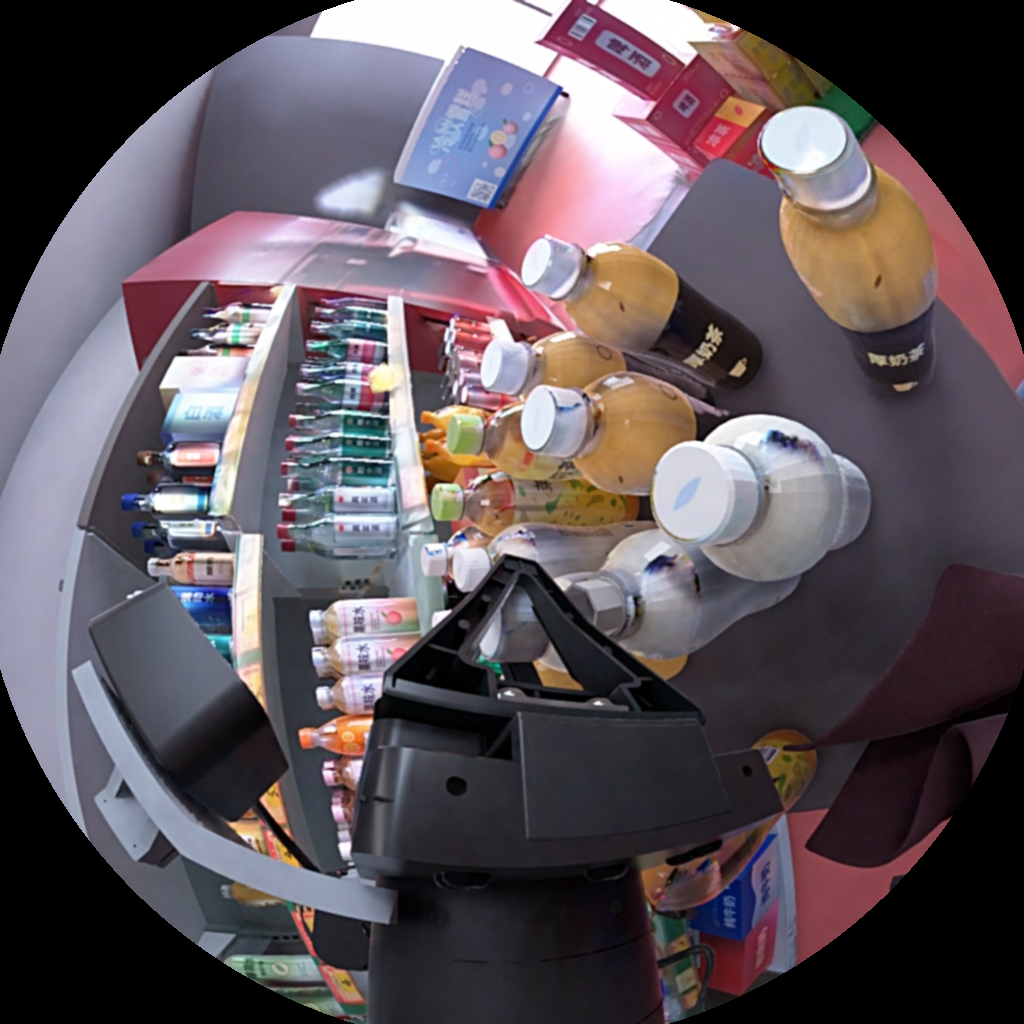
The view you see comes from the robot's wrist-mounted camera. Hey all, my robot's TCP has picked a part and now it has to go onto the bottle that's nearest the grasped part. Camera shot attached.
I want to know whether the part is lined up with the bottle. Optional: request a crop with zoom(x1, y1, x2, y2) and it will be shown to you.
zoom(480, 550, 680, 750)
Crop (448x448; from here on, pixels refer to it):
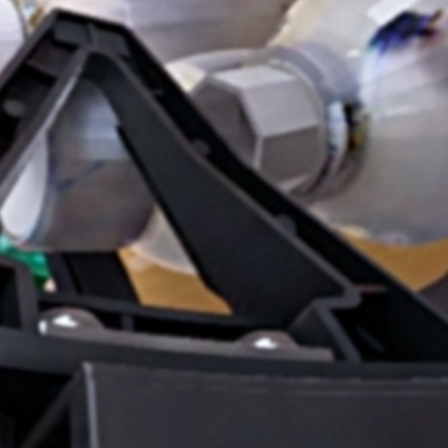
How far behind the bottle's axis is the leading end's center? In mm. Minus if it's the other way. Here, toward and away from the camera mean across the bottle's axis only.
-3.9
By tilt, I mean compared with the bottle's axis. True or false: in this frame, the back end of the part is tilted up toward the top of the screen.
True
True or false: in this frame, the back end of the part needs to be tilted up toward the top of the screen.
False
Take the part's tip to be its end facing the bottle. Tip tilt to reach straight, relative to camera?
6° away from the camera.
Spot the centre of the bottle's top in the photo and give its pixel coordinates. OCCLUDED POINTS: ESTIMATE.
(216, 140)
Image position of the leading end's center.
(121, 156)
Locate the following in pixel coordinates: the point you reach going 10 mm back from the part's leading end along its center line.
(65, 156)
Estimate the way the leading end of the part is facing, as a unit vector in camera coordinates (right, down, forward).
[0.93, 0.12, 0.36]
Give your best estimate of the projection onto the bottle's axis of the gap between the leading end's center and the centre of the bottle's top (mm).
23.2
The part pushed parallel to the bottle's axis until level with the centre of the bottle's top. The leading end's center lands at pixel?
(229, 137)
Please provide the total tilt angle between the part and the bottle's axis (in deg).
11
